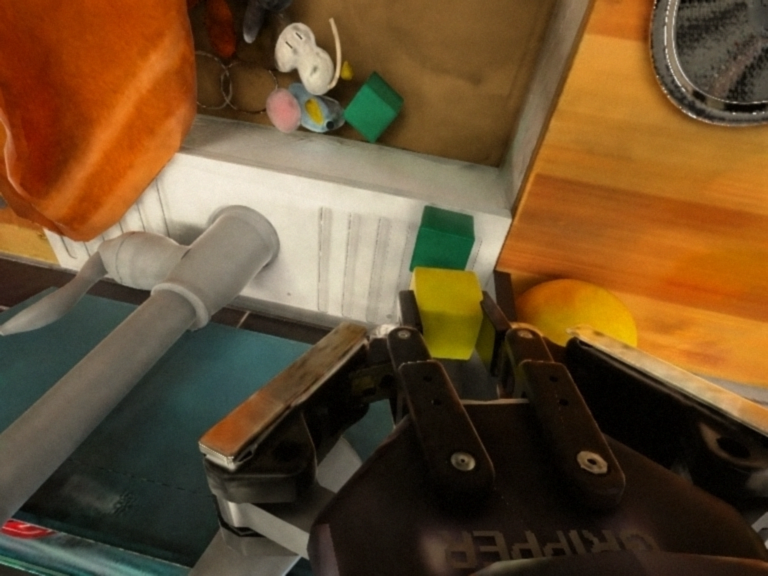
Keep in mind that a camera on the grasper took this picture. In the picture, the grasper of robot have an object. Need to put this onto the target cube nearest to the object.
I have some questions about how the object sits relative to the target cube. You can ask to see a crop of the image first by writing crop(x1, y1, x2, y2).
crop(370, 200, 540, 370)
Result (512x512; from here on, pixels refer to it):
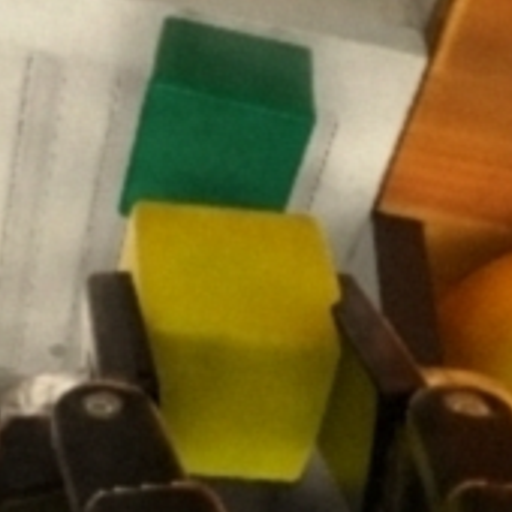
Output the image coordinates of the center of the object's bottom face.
(206, 275)
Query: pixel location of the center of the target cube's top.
(212, 172)
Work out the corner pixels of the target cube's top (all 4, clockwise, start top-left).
(149, 81), (320, 121), (270, 256), (115, 219)
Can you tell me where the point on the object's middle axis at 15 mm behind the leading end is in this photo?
(217, 342)
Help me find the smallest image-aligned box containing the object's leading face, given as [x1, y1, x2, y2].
[102, 194, 320, 347]
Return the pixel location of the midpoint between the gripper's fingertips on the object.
(217, 321)
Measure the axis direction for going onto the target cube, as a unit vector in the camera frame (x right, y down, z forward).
[0.18, -0.59, 0.79]
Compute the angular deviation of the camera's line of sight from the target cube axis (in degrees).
31.8
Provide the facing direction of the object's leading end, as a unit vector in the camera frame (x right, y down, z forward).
[0.00, -0.66, 0.75]
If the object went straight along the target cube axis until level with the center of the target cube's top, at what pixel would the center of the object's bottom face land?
(215, 190)
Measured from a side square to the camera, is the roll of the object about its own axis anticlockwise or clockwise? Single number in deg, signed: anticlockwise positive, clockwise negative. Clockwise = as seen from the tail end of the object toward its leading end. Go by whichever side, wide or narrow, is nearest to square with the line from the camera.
-19.7
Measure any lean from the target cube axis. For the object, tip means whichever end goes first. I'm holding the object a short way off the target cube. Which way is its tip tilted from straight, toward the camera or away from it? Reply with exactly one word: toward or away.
toward
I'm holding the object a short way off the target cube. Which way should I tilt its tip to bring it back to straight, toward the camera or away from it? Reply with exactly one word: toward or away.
away
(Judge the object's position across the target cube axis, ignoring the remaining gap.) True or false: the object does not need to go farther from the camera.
True
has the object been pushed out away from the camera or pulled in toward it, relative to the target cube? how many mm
pushed out away from the camera, 4 mm
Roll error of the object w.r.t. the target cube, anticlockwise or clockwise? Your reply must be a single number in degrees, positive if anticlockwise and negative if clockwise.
2.0
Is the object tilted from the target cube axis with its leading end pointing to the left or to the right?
left
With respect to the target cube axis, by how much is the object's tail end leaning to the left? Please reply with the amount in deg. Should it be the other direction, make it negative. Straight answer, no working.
-10.3
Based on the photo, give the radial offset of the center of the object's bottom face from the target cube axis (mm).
4
